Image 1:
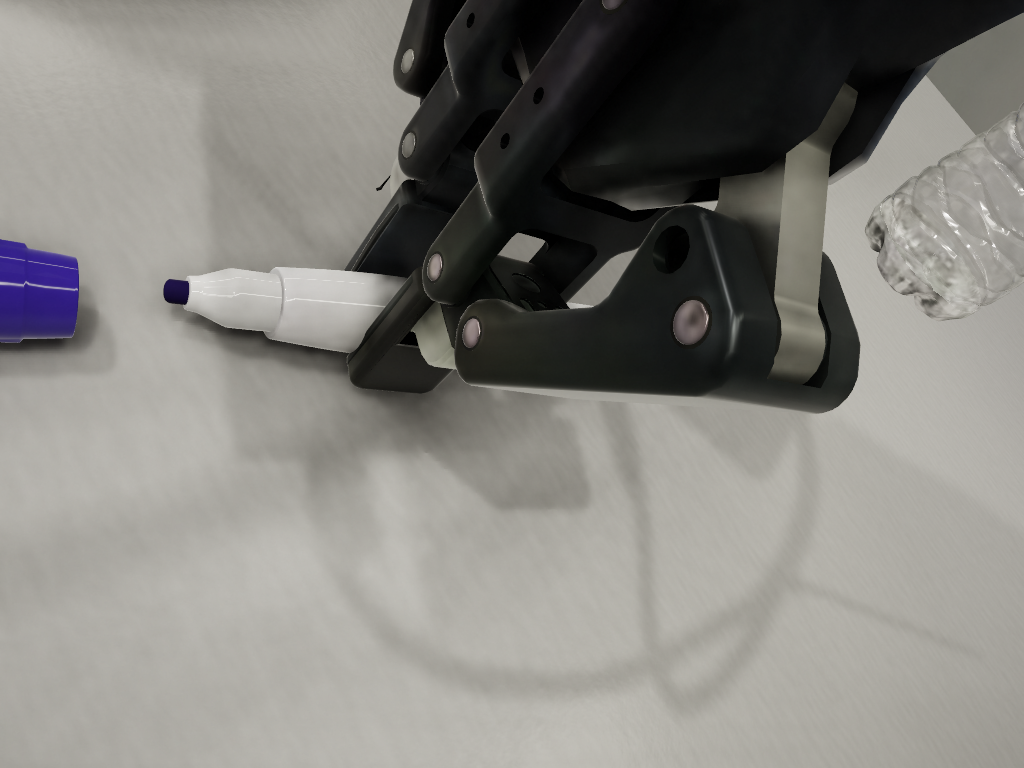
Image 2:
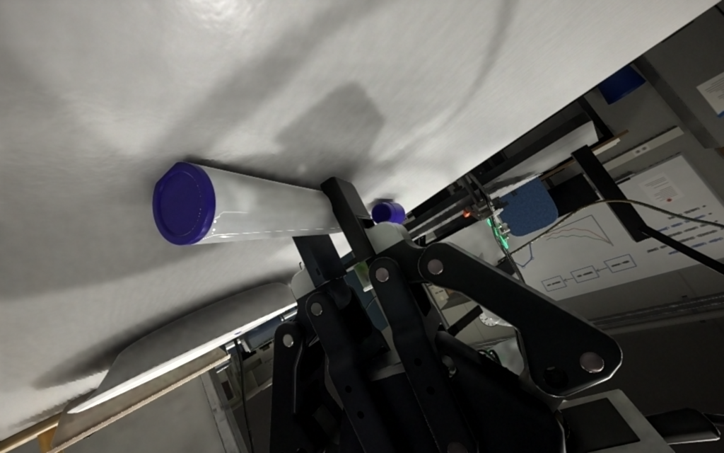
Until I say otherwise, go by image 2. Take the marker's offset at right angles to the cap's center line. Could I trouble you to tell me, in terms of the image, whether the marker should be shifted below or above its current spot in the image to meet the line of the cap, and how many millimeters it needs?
Above, 2.0 mm
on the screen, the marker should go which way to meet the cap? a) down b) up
b
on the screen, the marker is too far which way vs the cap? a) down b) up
a
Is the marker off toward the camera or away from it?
away
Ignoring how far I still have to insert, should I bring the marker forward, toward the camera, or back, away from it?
I should bring it forward.
